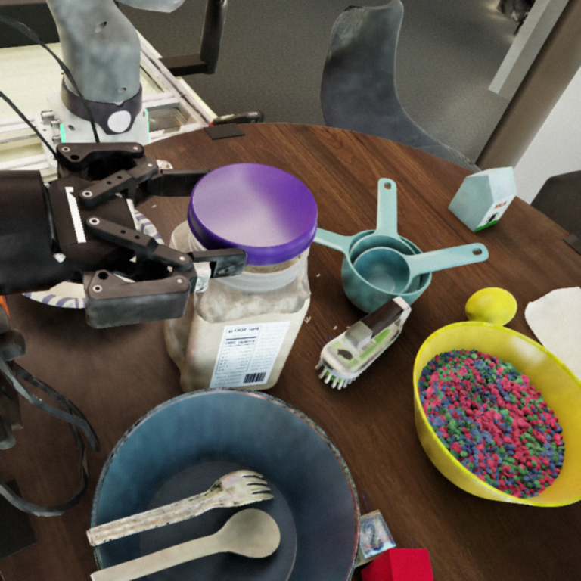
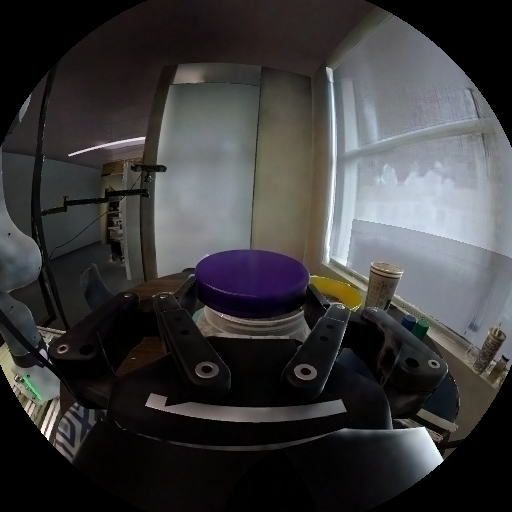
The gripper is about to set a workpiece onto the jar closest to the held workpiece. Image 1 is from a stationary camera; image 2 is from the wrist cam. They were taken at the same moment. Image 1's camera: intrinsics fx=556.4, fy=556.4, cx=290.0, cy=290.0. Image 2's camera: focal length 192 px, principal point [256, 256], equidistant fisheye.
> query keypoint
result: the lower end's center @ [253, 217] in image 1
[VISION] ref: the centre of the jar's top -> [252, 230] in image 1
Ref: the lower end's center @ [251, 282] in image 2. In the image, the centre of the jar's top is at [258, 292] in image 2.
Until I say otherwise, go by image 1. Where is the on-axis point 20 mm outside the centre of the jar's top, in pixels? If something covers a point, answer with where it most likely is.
[257, 210]
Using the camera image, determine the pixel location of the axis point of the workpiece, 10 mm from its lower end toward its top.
[254, 207]
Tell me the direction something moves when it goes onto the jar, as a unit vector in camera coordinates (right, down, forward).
[-0.24, 0.64, 0.73]
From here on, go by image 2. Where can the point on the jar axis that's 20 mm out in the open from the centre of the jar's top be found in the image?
[259, 269]
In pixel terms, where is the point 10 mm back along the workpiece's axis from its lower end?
[252, 271]
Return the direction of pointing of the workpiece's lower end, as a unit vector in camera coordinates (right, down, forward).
[-0.06, 0.94, 0.33]
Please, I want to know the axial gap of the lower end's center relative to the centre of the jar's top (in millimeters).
8.0
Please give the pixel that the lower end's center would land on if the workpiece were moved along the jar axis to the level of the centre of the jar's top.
[251, 291]
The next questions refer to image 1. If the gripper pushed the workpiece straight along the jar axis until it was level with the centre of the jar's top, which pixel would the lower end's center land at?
[251, 225]
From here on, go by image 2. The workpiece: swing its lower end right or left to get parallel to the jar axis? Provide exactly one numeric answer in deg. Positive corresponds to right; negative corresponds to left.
-0.2
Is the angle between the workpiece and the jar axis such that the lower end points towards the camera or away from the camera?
Away
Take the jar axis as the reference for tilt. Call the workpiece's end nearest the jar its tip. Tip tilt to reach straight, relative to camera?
5.6° toward the camera.
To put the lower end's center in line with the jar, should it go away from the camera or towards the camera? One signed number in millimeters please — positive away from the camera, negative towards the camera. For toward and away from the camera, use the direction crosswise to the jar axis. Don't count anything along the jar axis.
-0.9
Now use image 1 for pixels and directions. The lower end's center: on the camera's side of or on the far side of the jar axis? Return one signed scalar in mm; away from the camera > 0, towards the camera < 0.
5.5
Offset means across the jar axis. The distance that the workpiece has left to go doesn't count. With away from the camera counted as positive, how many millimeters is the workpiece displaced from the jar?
5.5 mm
